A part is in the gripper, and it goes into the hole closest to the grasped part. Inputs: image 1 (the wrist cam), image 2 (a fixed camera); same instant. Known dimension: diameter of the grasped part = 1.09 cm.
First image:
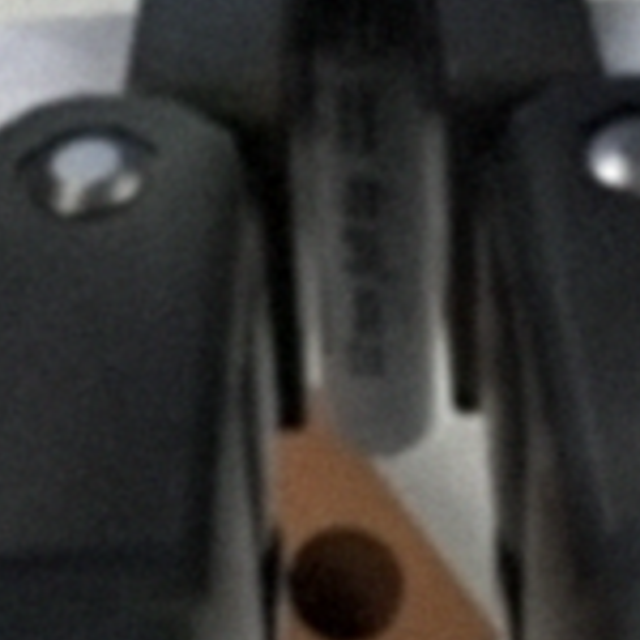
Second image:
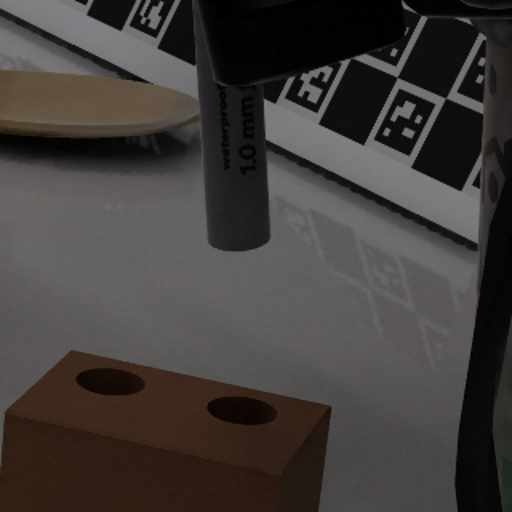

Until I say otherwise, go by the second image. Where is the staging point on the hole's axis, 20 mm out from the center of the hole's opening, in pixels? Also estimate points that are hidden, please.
[254, 304]
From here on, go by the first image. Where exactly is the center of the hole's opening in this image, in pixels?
[346, 584]
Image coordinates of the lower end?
[379, 401]
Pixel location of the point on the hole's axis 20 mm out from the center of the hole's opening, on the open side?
[379, 498]
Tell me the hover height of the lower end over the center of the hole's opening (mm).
31.3 mm
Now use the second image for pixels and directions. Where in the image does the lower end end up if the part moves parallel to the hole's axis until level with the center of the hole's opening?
[220, 404]
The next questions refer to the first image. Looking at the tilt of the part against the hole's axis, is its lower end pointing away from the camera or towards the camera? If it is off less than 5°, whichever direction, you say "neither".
neither
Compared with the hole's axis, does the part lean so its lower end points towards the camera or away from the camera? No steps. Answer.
Away
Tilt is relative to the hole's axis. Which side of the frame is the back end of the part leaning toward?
Left
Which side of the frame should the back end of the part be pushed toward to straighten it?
Right
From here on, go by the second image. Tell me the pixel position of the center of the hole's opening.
[242, 410]
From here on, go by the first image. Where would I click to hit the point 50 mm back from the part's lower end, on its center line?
[367, 46]
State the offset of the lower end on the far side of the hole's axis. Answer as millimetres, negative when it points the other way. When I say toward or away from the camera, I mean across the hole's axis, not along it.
3.0
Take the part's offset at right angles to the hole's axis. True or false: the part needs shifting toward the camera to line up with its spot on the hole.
True
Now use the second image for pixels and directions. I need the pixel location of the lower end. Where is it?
[238, 237]
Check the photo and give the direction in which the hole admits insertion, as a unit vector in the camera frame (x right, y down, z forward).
[-0.08, 0.92, 0.38]
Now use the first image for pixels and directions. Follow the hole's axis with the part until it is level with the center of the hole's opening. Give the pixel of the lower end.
[328, 547]
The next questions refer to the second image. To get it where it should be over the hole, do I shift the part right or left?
right
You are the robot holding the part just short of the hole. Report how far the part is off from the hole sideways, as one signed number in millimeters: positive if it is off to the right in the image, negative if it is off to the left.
-3.9 mm
